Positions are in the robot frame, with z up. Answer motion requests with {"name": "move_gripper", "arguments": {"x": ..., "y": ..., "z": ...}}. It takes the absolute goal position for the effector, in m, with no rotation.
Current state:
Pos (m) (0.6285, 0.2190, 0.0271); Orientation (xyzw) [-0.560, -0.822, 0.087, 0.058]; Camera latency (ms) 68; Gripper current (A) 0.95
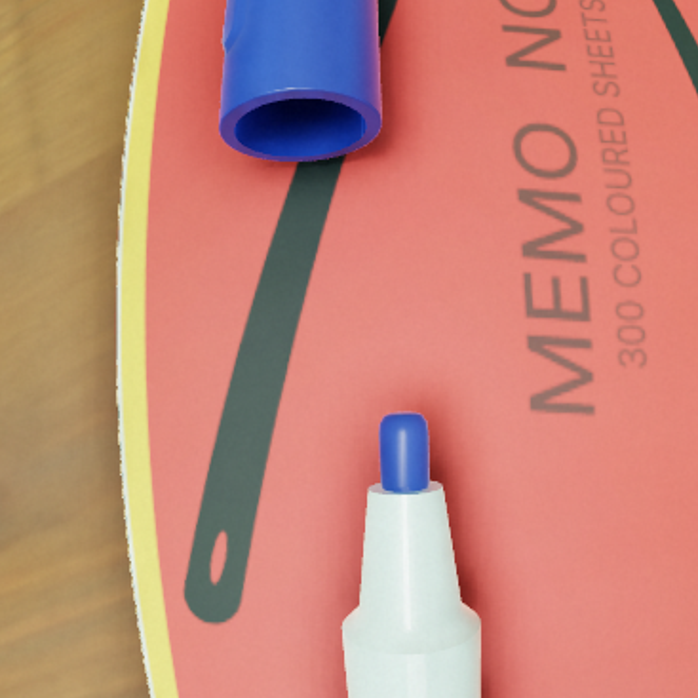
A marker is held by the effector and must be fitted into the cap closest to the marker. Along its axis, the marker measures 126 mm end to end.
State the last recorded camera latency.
68 ms
